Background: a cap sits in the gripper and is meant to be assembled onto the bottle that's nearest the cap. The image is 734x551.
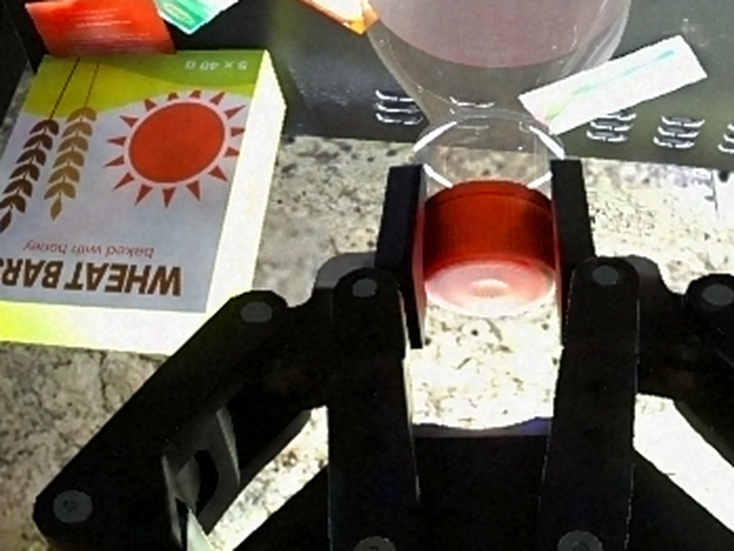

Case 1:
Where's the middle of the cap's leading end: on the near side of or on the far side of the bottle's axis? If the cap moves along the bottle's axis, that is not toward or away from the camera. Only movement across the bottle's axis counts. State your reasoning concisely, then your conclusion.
Leading end at (489, 218), bottle at (489, 161)
Gap along the axis ≈ 12.7 mm
Pushed straight on, it lands at (490, 169)
Its miss has a component of 8.0 px to the far side
Scale that way ≈ 2.65 px/mm
Offset = 8.0 / 2.65 = 3.0 mm
Answer: Far side
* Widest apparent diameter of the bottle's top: 150 px
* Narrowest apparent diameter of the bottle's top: 88 px
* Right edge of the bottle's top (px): (564, 163)
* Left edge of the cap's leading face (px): (420, 217)
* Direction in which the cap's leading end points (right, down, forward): [0.01, -0.85, 0.52]
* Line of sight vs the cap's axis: 58°
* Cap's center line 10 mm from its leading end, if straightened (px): (488, 258)
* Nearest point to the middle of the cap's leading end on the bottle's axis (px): (487, 210)
